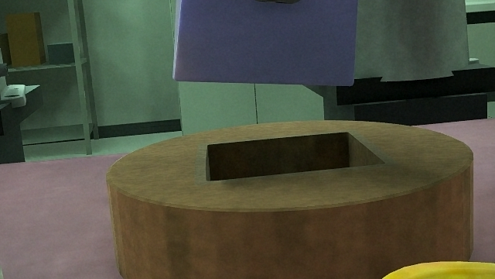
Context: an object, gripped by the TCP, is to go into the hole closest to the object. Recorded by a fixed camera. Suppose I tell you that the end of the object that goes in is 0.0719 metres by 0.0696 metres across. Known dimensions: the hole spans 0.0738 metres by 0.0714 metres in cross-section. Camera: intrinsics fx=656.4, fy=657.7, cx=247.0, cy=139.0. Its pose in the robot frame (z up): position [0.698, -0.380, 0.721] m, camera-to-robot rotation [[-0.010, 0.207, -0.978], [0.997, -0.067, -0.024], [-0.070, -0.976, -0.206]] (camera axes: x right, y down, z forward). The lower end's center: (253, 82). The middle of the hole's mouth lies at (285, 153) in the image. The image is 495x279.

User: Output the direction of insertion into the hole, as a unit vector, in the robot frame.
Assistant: [0.00, 0.00, -1.00]
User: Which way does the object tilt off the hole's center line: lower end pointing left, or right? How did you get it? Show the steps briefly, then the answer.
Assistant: Lower end at (253, 82)
30 mm back along its center line: (256, 13)
If it were straight, that would be at (249, 13)
The difference has a component of 6.7 px right
At about 2.31 px/mm, that's 6.7 / 2.31 = 2.9 mm
Its top leans asin(2.9 / 30) = 6° that way, so its lower end points left
So: left
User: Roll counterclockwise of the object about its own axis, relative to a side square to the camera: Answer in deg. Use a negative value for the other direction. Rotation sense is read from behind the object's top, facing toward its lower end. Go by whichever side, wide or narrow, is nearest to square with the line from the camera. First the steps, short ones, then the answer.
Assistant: Across its lower end, its midline runs from (171, 80) to (333, 84)
Square to the camera, that would run from (172, 80) to (335, 84)
So it's rolled about 9° counterclockwise
So: +9
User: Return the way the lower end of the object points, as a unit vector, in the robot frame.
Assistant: [0.11, -0.10, -0.99]
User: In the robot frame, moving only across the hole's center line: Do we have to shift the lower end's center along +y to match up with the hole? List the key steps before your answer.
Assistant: Move right ≈ 12.2 mm, along [0.01, 1.00, 0.00]
Move to the far side ≈ 3.1 mm, along [-1.00, 0.01, 0.00]
y: 12.2 × 1.0 + 3.1 × 0.01 = 12.2 mm
So: yes
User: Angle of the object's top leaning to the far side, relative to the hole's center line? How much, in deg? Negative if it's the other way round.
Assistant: +6
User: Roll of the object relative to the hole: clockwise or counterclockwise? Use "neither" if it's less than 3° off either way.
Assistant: counterclockwise
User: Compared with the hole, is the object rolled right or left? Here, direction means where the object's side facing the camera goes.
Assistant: right
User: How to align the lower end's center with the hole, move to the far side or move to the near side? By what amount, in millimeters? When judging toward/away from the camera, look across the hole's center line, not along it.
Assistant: 3.1 mm to the far side
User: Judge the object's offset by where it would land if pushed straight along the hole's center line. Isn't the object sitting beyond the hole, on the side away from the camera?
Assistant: No
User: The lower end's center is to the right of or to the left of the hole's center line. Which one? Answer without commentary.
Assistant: left
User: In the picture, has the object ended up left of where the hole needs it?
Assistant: Yes
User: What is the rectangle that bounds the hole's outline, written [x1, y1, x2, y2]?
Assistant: [203, 131, 388, 181]
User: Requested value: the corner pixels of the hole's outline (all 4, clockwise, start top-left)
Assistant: (203, 144), (347, 131), (388, 165), (206, 181)
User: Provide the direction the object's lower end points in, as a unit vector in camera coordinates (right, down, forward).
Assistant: [-0.03, 0.99, 0.10]
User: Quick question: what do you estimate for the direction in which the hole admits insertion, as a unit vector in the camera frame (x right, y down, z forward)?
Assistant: [0.07, 0.98, 0.21]
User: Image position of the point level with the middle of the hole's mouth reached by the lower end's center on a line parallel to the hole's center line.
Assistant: (259, 156)
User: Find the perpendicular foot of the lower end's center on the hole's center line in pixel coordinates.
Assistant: (281, 79)
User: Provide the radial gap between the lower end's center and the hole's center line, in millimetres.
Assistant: 12.6
